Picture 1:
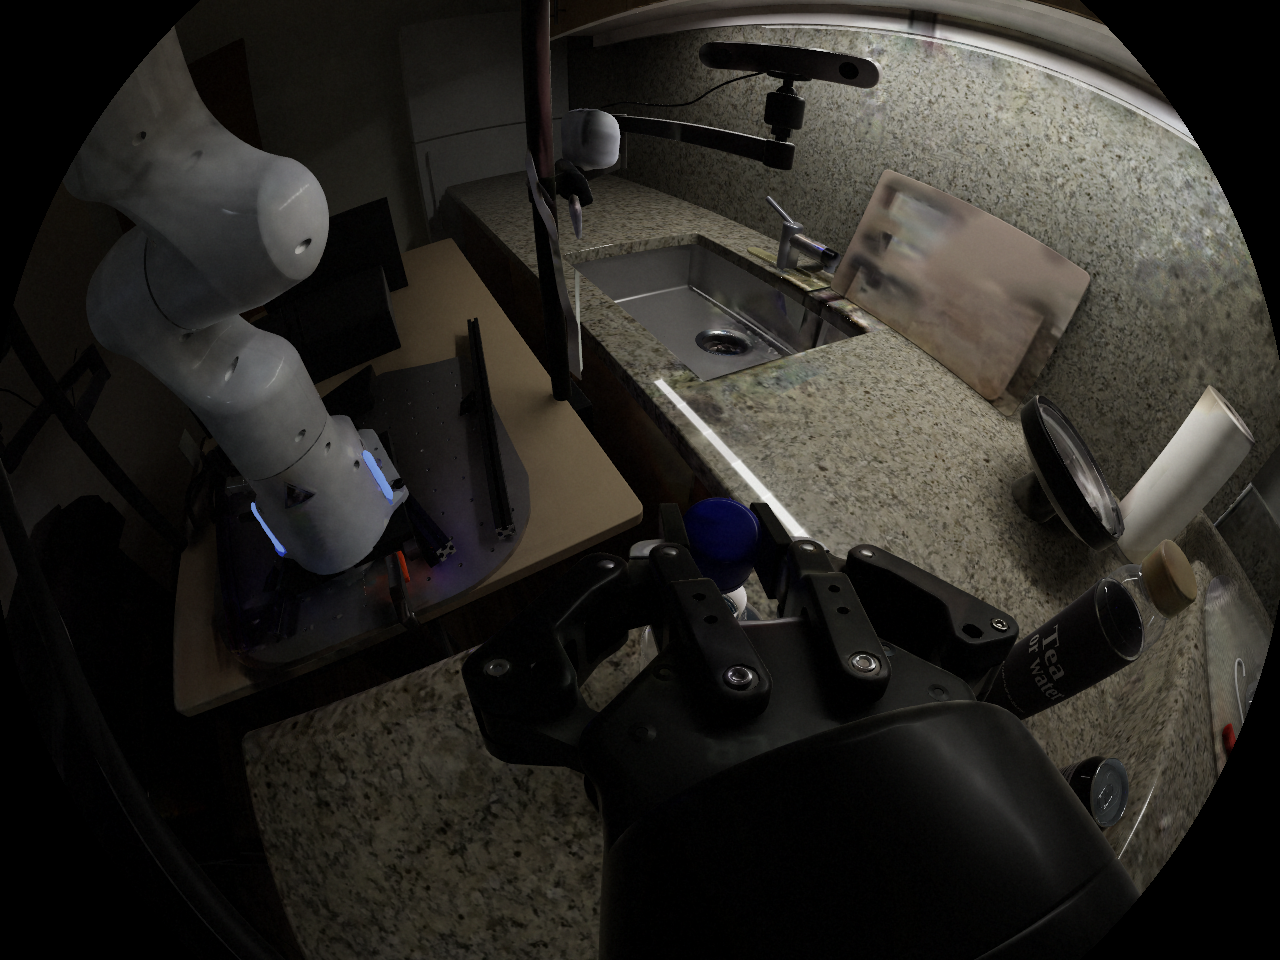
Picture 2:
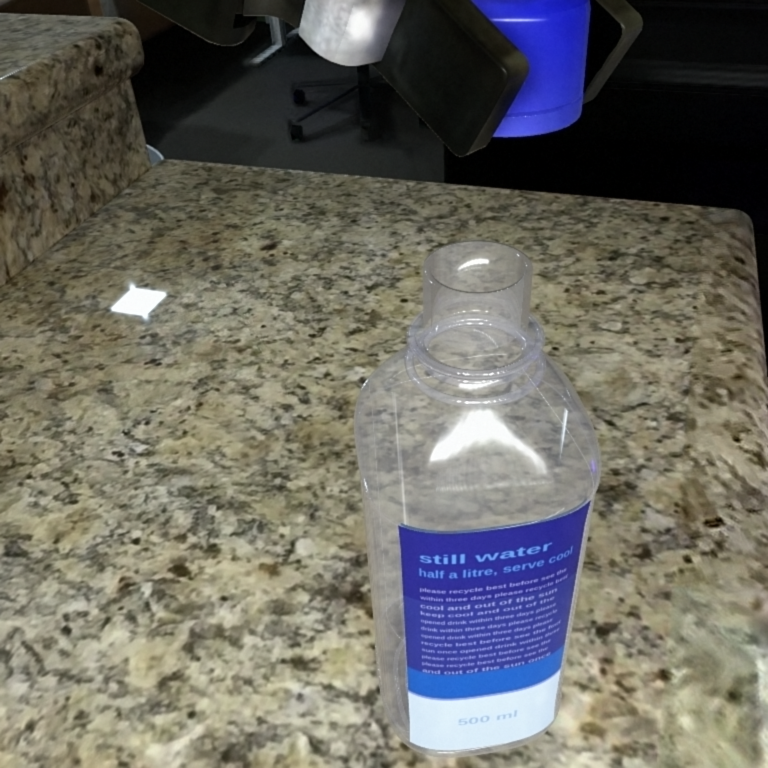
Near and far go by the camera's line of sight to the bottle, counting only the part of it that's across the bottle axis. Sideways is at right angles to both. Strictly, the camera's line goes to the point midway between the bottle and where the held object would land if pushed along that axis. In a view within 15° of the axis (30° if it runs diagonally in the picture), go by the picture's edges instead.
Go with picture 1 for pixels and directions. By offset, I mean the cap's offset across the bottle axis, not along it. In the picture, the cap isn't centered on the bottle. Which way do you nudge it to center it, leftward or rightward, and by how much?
Rightward, 7.2 mm
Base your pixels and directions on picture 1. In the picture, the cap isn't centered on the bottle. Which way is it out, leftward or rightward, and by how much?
Leftward, 7.2 mm
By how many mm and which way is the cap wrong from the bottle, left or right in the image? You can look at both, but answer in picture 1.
7.2 mm left
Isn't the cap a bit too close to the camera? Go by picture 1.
Yes
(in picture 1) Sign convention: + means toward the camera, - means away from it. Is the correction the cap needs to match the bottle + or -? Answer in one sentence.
The correction is -.
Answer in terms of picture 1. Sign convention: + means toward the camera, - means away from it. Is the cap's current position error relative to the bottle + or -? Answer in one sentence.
The error is +.
